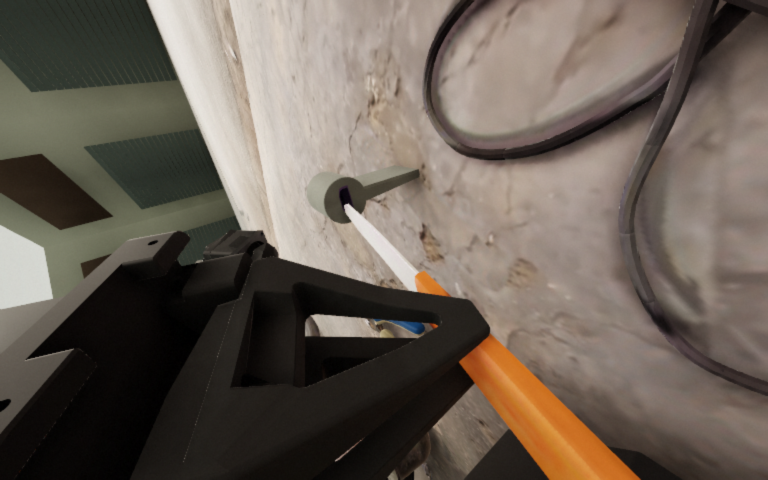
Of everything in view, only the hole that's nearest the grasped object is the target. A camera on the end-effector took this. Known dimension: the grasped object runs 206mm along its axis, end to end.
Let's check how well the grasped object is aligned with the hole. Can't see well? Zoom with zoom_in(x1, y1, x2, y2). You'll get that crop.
zoom_in(310, 140, 410, 240)
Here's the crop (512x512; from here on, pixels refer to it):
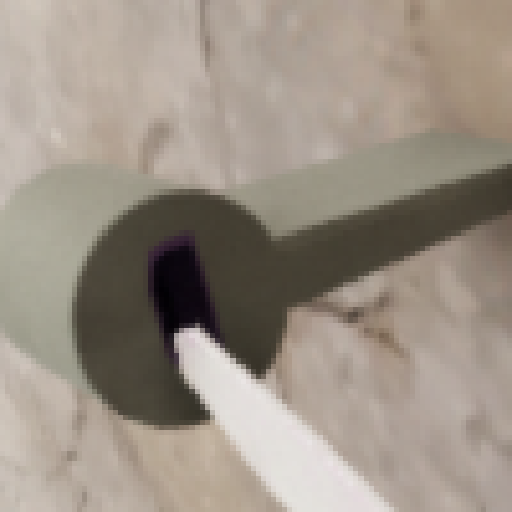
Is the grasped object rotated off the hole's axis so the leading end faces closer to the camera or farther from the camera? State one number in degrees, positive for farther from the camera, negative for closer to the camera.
+3
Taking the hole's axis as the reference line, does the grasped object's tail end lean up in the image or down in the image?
Down
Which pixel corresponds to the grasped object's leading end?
(182, 352)
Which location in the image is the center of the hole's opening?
(186, 312)
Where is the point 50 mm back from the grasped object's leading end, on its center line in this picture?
(318, 504)
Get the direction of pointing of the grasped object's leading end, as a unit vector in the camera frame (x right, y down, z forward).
[-0.43, -0.45, 0.78]
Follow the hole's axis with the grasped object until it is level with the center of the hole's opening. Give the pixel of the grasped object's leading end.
(173, 347)
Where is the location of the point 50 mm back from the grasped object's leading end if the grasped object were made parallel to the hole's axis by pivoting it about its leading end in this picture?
(370, 444)
